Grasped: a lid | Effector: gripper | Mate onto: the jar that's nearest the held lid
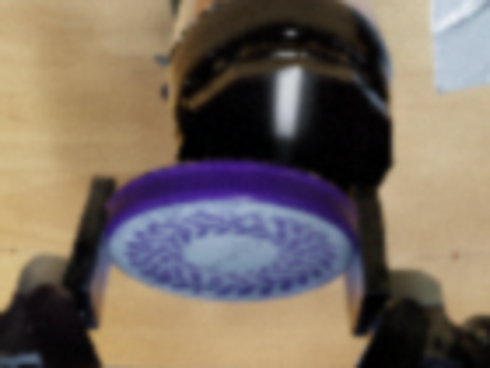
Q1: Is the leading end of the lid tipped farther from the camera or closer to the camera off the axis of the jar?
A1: Closer

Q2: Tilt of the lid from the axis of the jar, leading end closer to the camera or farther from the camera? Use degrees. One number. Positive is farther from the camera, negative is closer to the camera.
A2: -16.1

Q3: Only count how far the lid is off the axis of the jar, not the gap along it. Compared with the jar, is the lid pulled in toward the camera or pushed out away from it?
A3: Pushed out

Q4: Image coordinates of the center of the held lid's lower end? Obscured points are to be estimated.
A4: (231, 227)

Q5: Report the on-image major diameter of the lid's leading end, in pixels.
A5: 254

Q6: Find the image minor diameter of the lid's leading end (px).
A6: 117

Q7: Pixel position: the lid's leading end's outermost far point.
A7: (236, 276)

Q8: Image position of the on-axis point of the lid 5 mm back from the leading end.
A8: (230, 244)

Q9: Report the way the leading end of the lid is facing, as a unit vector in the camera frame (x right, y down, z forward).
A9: [0.04, -0.76, 0.65]

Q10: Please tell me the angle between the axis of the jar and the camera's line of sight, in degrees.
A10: 41.0

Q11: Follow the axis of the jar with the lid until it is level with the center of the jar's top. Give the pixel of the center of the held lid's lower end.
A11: (232, 187)
